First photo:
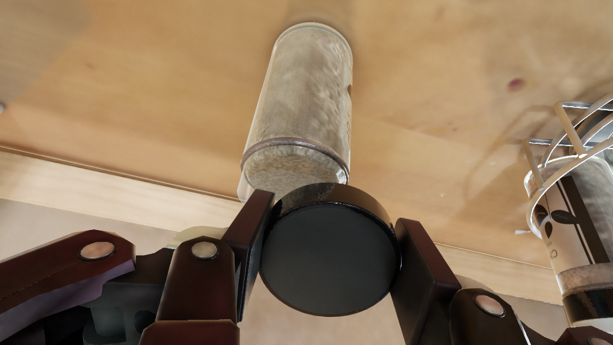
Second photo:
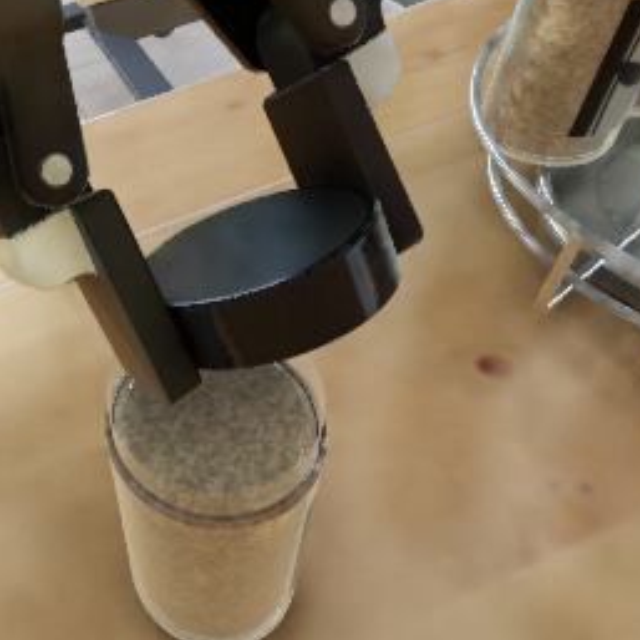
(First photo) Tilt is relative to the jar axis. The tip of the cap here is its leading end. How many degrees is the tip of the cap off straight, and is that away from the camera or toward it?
32°, away from the camera
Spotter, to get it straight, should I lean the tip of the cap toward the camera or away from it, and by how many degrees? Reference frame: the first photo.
Toward the camera, 32°
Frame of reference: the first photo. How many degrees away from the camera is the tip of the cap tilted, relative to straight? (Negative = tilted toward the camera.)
32°
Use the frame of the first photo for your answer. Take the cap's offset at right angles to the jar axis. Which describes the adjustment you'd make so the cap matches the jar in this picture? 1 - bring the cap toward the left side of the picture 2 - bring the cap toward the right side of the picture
1
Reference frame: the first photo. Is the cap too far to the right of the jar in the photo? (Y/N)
Y
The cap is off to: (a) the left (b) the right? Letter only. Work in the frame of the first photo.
b
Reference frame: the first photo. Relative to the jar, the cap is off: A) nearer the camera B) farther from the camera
A
